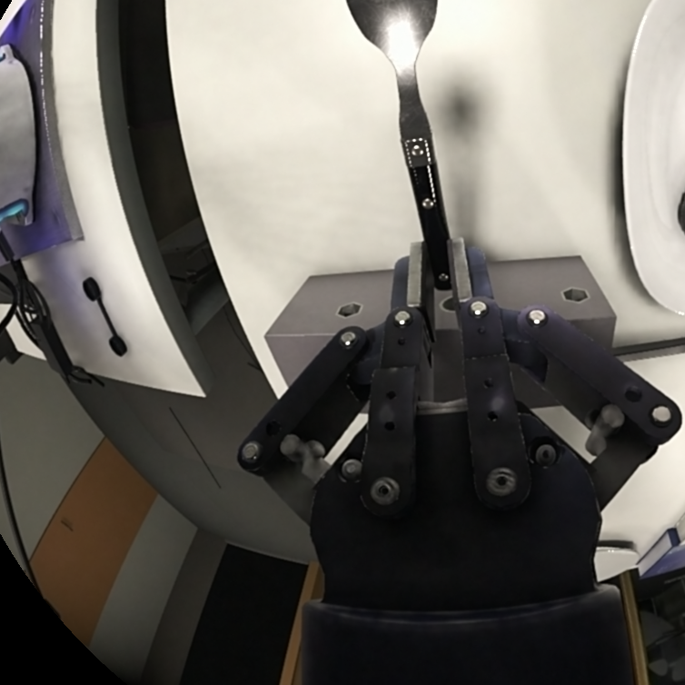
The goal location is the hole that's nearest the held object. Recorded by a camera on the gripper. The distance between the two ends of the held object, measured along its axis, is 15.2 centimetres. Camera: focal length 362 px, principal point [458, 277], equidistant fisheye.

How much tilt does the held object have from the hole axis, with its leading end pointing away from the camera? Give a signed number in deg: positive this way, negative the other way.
19
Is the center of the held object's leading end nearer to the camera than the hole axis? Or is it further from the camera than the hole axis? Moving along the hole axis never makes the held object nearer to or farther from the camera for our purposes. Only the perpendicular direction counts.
nearer
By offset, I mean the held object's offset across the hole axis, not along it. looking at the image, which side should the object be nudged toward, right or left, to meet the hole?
right
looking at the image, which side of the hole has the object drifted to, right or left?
left
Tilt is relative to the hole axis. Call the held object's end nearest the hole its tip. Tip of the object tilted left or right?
Right
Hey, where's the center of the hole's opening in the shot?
[459, 303]
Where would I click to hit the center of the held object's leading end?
[447, 288]
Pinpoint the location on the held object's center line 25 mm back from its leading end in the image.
[439, 250]
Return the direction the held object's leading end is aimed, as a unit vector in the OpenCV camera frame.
[0.11, 0.68, 0.72]
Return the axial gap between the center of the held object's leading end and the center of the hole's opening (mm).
11.6
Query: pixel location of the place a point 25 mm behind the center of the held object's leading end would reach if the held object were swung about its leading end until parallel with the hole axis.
[441, 239]
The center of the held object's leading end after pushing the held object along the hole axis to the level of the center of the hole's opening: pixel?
[450, 309]
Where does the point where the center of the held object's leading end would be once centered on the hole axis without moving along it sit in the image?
[457, 283]
